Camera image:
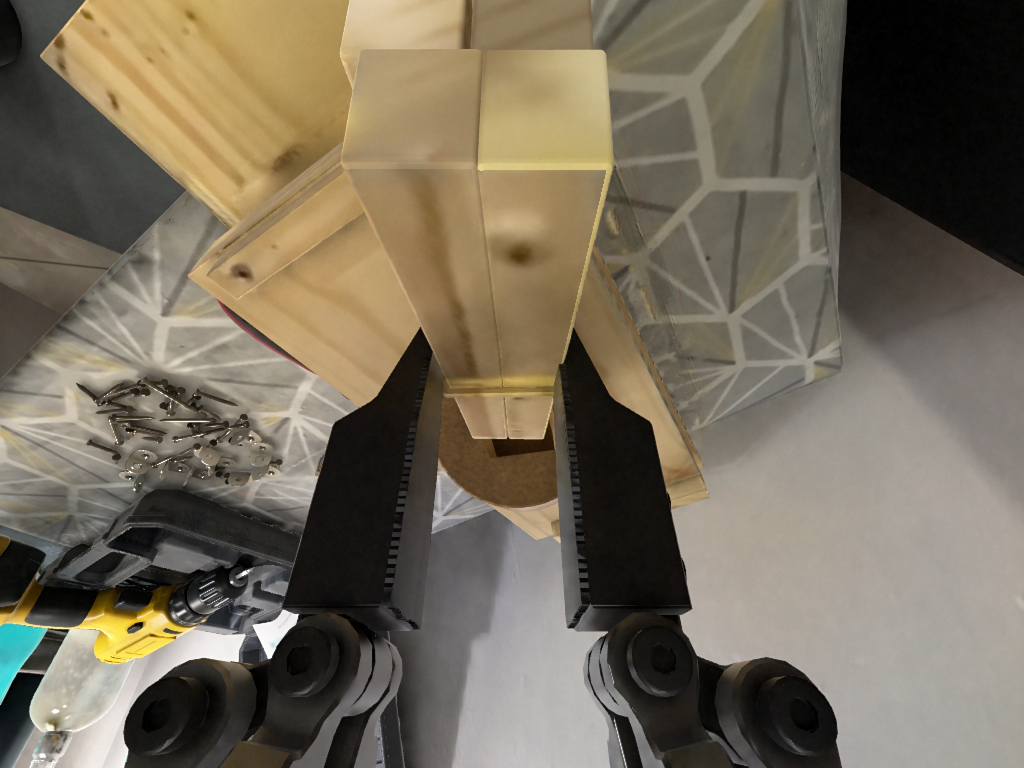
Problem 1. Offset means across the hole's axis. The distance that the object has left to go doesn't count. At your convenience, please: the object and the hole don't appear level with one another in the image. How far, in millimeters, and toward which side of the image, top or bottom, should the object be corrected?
Toward the bottom, 1.7 mm
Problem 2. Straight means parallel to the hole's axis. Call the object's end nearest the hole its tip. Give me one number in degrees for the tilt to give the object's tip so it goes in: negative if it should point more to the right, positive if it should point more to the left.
-4°
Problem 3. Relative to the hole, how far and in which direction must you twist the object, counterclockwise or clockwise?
Twist it 7° counterclockwise.
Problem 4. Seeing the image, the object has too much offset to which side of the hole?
The left
